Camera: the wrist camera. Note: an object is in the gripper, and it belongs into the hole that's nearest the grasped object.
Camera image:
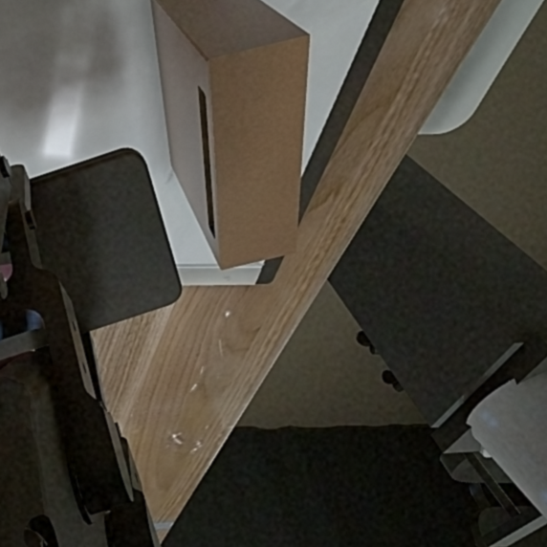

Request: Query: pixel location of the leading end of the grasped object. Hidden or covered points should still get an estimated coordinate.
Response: (164, 225)

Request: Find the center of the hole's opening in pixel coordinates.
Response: (207, 169)

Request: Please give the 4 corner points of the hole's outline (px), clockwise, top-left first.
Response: (197, 84), (205, 94), (215, 240), (208, 227)

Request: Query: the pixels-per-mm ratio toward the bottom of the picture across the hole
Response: 2.7

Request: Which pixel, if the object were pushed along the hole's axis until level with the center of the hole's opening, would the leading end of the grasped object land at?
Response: (222, 211)

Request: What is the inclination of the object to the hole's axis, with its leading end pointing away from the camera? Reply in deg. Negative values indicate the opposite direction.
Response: -1

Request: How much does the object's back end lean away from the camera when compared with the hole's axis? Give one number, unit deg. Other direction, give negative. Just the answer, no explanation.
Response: 1

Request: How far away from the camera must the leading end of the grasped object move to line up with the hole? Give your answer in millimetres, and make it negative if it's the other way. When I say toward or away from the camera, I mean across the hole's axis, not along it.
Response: 6.3

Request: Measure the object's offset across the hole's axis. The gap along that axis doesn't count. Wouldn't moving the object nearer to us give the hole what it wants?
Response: No

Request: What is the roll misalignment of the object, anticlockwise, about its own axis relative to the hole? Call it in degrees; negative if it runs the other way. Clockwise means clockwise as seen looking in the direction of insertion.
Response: 12

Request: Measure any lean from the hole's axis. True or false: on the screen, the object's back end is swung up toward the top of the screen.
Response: False

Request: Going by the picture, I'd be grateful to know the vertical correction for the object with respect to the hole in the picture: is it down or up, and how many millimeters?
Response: Up, 16.1 mm

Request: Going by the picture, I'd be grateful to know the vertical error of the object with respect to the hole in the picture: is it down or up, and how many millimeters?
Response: Down, 16.1 mm
